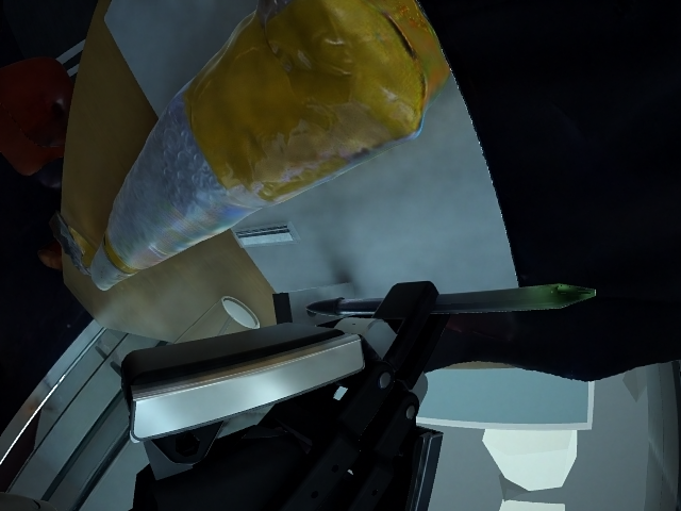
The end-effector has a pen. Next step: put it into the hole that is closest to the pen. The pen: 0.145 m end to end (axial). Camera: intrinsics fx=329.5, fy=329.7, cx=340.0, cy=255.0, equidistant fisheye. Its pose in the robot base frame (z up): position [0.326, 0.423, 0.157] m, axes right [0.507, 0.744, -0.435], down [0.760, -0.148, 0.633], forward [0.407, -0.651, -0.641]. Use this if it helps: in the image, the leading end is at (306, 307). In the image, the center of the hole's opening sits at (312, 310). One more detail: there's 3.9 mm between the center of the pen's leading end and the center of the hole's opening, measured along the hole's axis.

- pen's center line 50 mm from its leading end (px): (370, 305)
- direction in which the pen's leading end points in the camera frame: [-0.66, 0.14, 0.74]
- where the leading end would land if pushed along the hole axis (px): (302, 307)

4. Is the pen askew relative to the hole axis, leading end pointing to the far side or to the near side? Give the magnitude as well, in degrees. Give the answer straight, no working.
far side, 7.2 degrees

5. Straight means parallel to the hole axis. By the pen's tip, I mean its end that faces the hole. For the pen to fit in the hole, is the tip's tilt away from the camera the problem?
Yes

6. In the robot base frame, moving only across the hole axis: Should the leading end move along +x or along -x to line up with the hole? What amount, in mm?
+x, 6.9 mm

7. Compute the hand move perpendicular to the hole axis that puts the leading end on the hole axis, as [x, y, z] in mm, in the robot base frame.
[6.9, 0.0, -4.1]

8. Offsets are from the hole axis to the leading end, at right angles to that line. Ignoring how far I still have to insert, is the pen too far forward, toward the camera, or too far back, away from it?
It's too far forward.

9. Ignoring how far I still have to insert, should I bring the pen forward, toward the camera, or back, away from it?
I should bring it back.

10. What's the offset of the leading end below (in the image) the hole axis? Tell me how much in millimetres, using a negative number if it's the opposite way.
-2.0

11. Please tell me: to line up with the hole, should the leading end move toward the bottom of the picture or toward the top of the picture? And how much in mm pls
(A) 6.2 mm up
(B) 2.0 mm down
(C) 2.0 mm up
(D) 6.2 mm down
B

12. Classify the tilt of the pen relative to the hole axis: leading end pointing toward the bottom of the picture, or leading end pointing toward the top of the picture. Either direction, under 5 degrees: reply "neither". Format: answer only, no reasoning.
neither

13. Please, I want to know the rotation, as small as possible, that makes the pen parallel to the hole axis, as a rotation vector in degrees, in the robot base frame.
[-6, 0, -4]
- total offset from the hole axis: 8.0 mm
